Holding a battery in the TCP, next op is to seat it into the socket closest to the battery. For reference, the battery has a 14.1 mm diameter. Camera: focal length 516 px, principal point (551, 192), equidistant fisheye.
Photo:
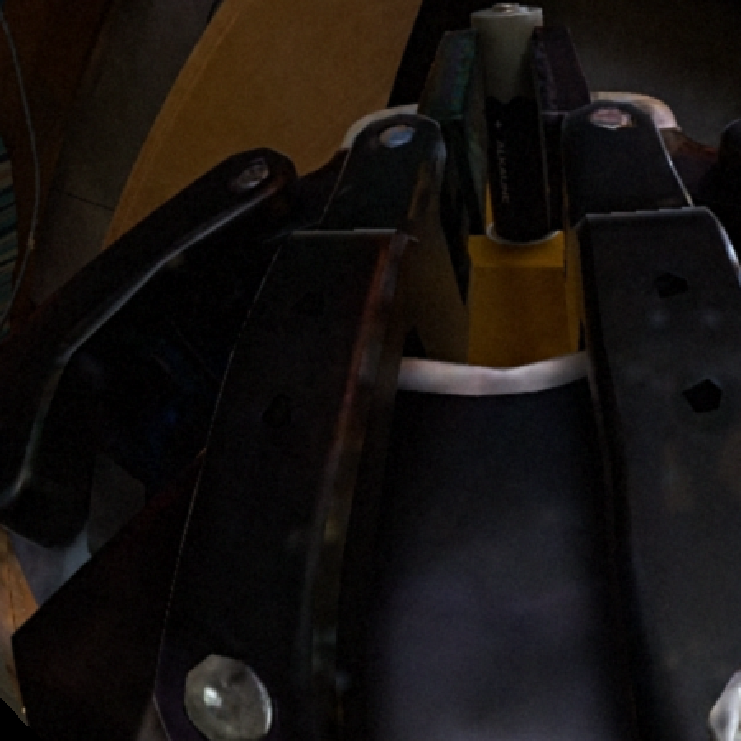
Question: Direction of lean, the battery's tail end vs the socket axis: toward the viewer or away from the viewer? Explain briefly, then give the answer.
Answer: If it were straight, the battery would be seen about 65° from end-on
It's seen about 60° from end-on
Its tail end leans 65 - 60 = 5° toward the viewer, so its leading end points away from the viewer
Answer: toward

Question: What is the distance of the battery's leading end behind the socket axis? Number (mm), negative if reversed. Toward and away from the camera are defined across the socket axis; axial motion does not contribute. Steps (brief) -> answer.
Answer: Leading end at (523, 227), socket at (523, 228)
Gap along the axis ≈ 2.6 mm
Pushed straight in, it lands at (524, 236)
Its miss has a component of 8.9 px toward the viewer
Scale that way ≈ 1.83 px/mm
Offset = 8.9 / 1.83 = 4.9 mm
Answer: -4.9

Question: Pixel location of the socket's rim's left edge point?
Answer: (489, 230)

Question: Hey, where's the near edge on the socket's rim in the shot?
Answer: (525, 243)

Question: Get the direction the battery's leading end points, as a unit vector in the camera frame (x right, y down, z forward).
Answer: [0.05, 0.89, 0.45]

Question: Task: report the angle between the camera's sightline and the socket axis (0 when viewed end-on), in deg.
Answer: 65 deg

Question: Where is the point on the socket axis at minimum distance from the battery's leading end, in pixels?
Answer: (522, 218)
